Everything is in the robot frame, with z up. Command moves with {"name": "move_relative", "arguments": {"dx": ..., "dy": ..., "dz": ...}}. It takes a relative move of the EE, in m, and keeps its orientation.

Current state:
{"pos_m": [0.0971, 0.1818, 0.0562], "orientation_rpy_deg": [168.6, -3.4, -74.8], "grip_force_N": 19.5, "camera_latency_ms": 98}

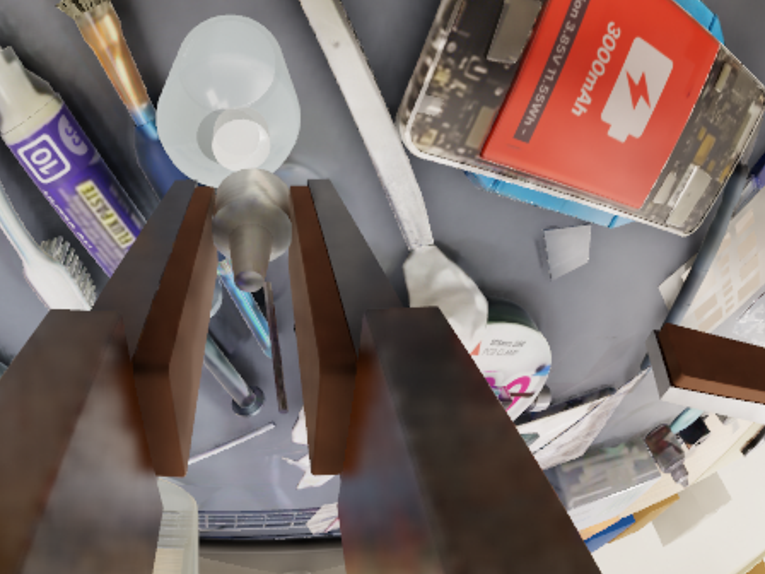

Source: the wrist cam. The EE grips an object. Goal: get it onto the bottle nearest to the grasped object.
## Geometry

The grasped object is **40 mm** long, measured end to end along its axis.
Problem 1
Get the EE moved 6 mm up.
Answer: {"name": "move_relative", "arguments": {"dx": 0.0000, "dy": 0.0000, "dz": 0.0060}}
